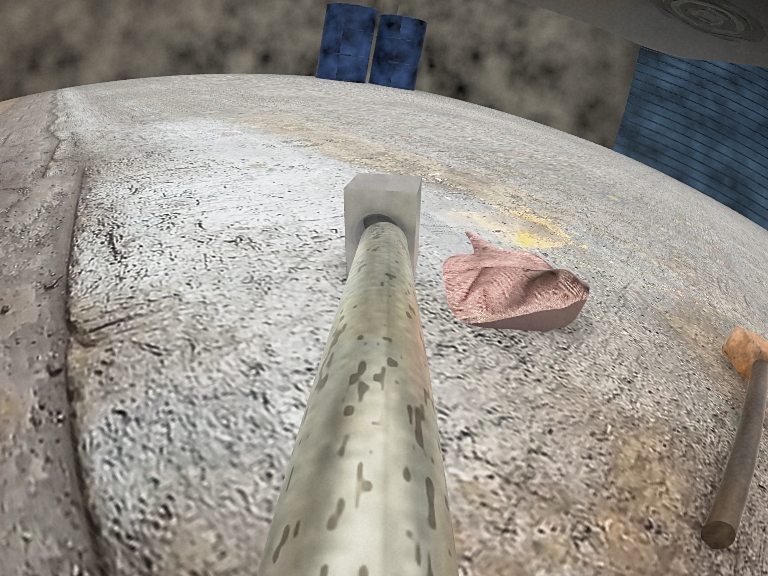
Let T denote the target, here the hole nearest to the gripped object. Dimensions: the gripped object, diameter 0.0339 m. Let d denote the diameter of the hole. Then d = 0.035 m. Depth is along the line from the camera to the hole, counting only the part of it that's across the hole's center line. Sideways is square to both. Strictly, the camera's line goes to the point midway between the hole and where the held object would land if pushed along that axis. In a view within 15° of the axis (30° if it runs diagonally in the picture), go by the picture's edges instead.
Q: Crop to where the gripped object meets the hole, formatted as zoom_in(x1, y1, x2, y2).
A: zoom_in(290, 170, 480, 360)
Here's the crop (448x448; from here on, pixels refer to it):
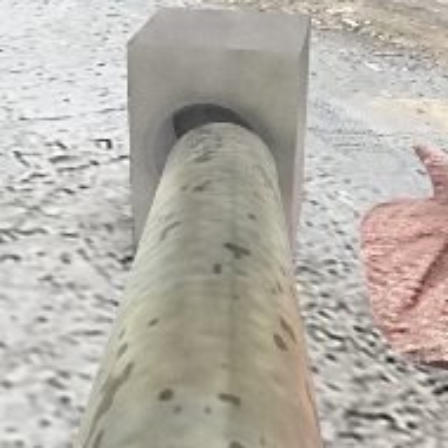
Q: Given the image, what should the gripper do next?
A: Tilt the gripped object's back end 4° to the left and 13° away from the viewer, pivoting on its leading end. Move the gripped object 6.4 mm to the left. Then push it straight in.
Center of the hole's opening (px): (206, 155)
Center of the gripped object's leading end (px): (220, 177)
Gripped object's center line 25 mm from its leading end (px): (218, 198)
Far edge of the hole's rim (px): (188, 201)
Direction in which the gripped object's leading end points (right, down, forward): [0.02, -0.34, 0.94]
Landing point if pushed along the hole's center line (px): (226, 163)
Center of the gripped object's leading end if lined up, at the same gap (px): (200, 169)
